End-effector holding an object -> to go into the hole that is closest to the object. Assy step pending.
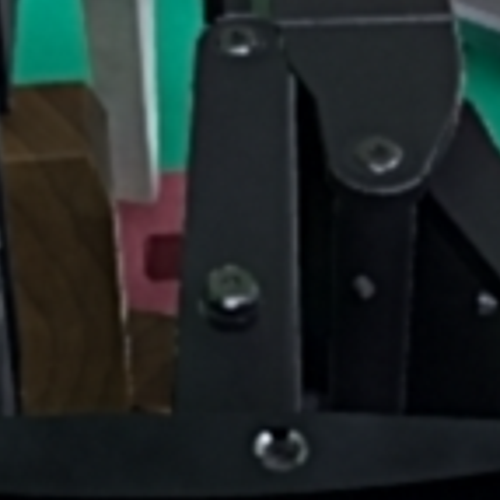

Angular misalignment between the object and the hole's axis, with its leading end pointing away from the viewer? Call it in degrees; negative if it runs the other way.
9.6
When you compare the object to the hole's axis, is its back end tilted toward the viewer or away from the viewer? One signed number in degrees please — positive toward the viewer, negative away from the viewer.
9.6
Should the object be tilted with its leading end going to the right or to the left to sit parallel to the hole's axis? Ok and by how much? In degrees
Right, 0.3°
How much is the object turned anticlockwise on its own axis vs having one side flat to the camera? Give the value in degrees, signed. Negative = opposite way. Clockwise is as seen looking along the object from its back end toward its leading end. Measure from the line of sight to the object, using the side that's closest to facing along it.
-13.0
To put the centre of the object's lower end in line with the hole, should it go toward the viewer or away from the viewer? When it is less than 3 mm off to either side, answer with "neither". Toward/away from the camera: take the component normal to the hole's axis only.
Toward
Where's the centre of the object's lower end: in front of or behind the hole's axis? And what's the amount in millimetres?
Behind, 5.0 mm
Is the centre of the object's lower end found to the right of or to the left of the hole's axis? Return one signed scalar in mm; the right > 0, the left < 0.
-6.0
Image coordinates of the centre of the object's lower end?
(131,193)
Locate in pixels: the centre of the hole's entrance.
(180,256)
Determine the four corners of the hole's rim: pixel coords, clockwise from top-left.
(142,234), (214,230), (219,278), (145,282)
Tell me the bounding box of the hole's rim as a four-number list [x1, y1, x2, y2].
[142, 230, 219, 282]
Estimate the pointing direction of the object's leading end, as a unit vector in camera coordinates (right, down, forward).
[0.08, 0.57, 0.81]
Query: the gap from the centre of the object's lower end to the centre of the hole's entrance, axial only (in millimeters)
7.9 mm
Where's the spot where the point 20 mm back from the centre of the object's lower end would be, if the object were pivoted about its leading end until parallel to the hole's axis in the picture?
(124,98)
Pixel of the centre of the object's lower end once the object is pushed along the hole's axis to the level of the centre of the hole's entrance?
(134,227)
